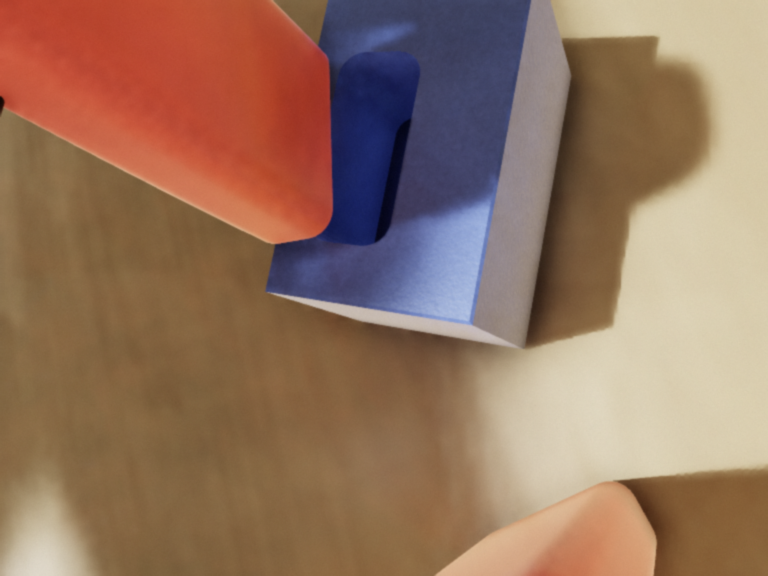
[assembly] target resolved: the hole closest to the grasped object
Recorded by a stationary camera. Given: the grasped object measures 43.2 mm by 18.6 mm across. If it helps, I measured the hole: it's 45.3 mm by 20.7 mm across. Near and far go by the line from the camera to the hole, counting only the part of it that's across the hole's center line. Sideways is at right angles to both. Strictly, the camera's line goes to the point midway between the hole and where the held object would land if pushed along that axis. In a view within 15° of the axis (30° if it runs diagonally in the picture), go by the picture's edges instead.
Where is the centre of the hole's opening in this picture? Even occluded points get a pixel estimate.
[363, 146]
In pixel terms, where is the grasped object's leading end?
[293, 145]
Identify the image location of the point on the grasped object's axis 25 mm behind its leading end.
[222, 91]
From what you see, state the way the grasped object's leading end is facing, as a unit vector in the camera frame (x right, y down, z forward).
[0.39, 0.19, 0.90]
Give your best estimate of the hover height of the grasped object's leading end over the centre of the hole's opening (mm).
11.7
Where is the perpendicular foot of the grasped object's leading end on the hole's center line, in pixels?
[340, 125]
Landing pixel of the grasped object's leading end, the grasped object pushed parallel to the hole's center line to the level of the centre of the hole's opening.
[319, 163]
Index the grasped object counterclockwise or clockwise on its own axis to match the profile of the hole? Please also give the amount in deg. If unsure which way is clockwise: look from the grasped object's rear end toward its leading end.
15° clockwise
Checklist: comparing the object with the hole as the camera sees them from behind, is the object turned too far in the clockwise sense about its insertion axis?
No
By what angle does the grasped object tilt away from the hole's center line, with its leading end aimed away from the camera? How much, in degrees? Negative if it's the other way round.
-1
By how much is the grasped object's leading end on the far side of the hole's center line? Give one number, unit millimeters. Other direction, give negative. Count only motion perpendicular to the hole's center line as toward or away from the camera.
6.4
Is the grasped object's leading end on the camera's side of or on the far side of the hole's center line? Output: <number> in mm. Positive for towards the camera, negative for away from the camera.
-6.4
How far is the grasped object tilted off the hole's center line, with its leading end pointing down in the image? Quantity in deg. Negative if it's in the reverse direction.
0
